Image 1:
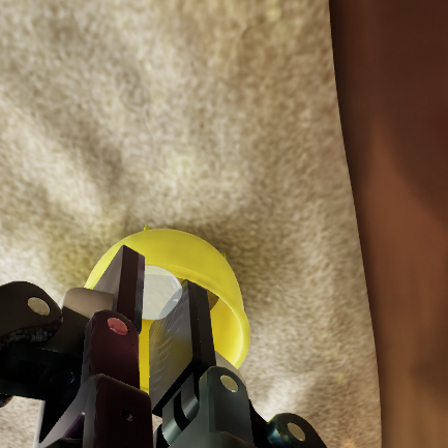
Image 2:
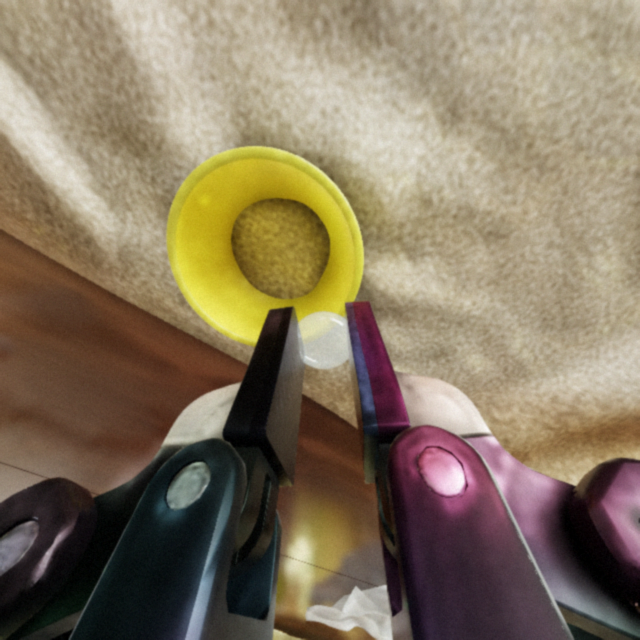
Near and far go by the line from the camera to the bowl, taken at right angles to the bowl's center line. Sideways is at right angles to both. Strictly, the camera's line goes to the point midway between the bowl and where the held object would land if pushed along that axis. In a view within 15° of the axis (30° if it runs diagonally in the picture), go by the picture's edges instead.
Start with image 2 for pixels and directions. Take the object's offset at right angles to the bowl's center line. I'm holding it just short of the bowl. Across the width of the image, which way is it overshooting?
To the right.
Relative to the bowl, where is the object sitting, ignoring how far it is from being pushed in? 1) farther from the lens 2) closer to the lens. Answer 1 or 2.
1
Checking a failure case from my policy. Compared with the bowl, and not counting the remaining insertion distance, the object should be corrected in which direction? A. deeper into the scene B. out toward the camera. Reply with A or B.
B
